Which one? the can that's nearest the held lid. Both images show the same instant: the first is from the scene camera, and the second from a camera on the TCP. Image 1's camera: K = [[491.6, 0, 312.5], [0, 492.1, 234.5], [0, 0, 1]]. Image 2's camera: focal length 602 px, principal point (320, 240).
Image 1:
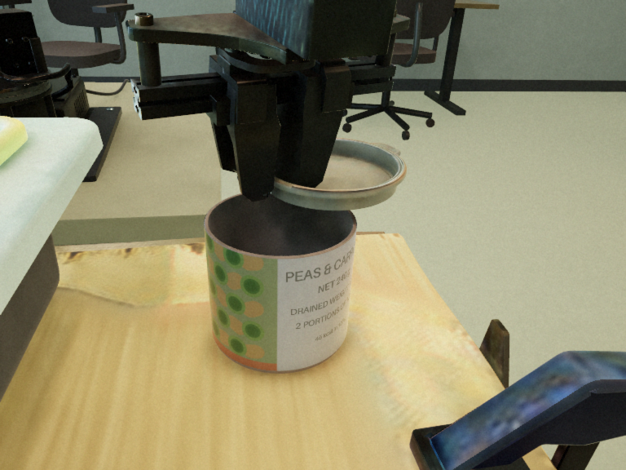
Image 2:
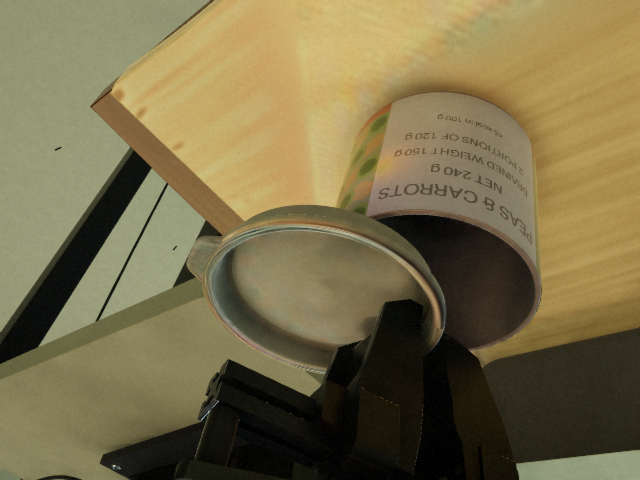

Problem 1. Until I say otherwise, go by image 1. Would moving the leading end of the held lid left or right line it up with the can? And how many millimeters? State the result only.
20.3 mm left
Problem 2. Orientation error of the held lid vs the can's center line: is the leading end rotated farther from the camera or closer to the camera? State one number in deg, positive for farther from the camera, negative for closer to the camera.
1
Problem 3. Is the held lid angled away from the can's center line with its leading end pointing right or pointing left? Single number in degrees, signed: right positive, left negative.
1
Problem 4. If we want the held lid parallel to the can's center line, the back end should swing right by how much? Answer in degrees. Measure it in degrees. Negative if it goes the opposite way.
1
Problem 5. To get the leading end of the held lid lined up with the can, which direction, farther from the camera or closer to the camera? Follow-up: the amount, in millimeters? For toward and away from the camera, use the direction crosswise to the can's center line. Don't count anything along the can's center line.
19.5 mm closer
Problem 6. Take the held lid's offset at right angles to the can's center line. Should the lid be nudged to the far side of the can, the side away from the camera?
No
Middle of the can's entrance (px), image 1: (281, 218)
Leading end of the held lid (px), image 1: (330, 181)
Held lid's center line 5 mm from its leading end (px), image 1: (330, 170)
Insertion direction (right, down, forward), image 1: [-0.04, 0.88, 0.48]
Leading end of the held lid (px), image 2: (326, 283)
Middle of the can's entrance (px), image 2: (425, 291)
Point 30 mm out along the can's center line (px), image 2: (414, 382)
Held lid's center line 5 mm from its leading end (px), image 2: (323, 297)
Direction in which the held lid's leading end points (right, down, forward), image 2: [0.19, -0.71, 0.67]
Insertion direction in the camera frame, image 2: [0.21, -0.71, 0.67]
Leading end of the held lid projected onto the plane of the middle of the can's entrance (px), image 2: (333, 257)
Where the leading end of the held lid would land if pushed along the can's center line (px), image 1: (328, 200)
